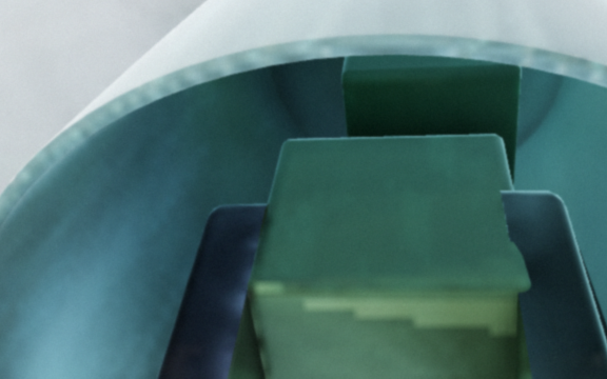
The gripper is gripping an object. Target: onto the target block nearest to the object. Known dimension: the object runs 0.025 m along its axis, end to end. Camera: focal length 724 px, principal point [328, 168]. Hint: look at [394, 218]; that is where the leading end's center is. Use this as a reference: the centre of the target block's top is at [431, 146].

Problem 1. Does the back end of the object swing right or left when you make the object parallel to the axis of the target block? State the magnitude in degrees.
left, 1°
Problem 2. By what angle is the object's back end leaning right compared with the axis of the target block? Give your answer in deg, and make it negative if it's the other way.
1
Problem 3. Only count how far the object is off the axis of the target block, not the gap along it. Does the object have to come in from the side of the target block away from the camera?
No
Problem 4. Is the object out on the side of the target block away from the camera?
No
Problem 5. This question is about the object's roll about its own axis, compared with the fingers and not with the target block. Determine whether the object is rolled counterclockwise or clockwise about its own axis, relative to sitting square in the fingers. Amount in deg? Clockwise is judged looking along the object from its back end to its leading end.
0°
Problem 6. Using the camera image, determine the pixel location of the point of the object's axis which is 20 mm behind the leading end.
[391, 341]
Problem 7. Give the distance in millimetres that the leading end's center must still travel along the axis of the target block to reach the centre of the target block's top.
21.0 mm
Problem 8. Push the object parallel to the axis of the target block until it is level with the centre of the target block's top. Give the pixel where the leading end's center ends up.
[397, 130]
